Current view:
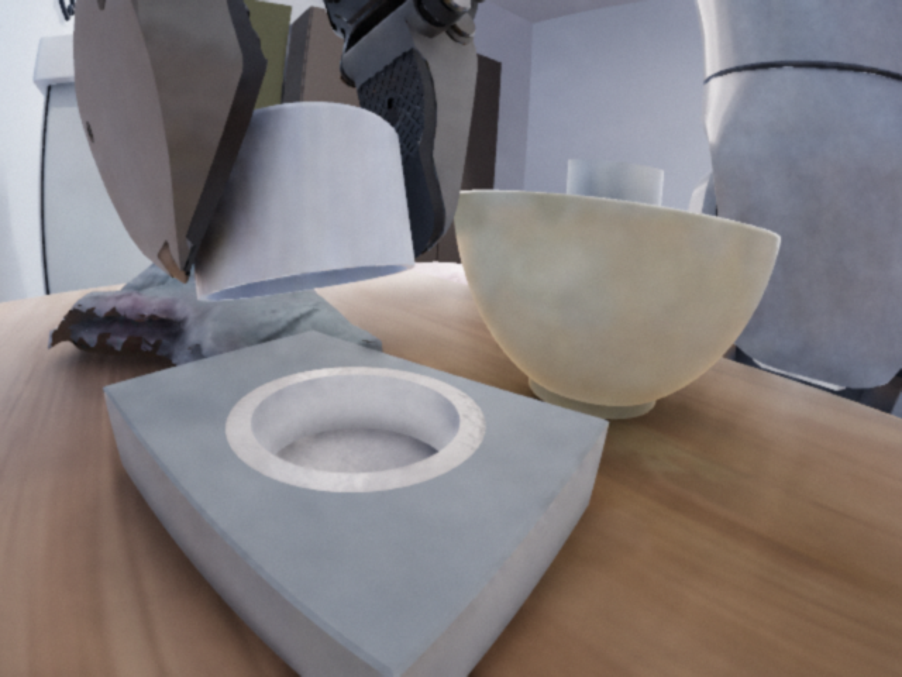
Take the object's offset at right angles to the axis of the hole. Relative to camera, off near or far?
Near
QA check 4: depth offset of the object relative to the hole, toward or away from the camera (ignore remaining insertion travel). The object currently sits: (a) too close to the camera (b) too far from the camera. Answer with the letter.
a
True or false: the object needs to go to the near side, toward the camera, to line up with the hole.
False
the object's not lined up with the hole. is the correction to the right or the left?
to the right
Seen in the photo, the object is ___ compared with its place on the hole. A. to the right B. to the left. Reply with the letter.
B
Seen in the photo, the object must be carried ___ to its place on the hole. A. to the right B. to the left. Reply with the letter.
A
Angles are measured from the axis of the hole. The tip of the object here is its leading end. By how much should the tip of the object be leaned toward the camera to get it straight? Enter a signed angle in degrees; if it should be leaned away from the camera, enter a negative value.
-14°
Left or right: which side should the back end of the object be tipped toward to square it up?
Right
